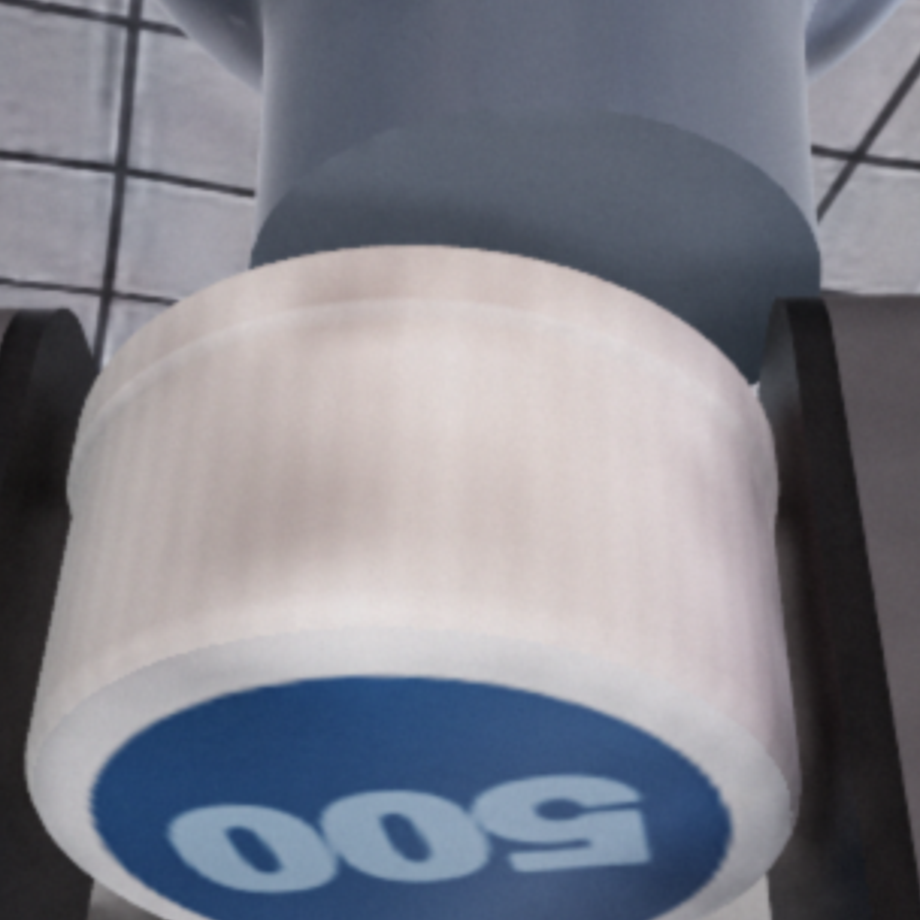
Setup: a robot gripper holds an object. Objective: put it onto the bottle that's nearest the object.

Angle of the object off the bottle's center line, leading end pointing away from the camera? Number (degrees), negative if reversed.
7
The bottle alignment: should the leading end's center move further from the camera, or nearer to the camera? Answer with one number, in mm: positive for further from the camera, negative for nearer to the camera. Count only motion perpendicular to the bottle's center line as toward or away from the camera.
-5.7
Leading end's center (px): (424, 486)
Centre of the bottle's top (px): (531, 300)
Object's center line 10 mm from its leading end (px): (415, 679)
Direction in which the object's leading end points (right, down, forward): [0.05, -0.78, 0.62]
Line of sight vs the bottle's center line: 54°
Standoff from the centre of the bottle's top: 6.3 mm
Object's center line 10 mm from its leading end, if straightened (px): (416, 692)
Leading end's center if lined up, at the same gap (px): (531, 421)
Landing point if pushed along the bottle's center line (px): (428, 371)
